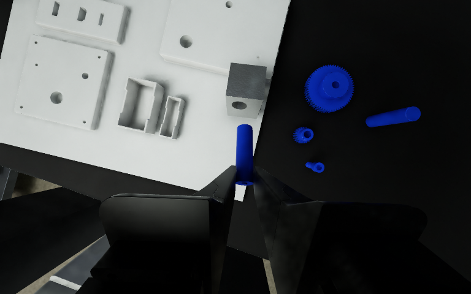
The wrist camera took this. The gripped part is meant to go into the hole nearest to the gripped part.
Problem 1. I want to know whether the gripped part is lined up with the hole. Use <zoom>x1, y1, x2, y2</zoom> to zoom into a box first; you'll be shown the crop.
<zoom>160, 70, 310, 220</zoom>
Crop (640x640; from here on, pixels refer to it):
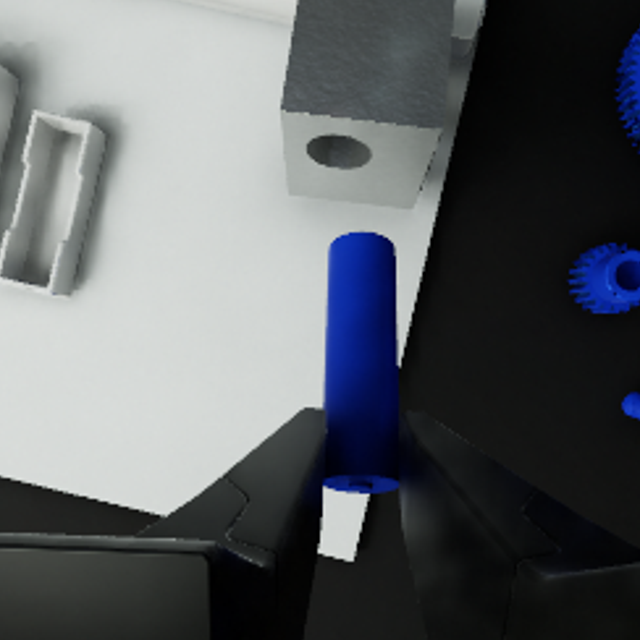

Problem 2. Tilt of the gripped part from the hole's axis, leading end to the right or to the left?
Left

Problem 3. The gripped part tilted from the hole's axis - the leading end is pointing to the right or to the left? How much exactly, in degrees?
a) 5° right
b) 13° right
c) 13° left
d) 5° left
d

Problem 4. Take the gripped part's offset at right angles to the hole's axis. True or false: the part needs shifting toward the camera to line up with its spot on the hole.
False

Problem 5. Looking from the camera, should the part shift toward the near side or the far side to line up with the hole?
Far side

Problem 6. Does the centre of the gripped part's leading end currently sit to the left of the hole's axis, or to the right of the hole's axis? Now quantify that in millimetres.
Right, 8.1 mm

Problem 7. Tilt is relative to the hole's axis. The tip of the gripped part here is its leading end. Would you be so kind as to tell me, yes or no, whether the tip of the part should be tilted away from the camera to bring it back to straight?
No

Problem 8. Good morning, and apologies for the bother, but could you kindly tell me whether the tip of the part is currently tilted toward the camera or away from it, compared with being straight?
Away
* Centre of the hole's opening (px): (338, 152)
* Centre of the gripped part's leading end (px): (361, 248)
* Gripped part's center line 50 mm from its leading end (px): (360, 485)
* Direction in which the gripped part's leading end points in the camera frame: [0.03, -0.89, 0.45]
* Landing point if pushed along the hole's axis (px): (378, 109)
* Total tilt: 14°
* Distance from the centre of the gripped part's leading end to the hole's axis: 22.7 mm
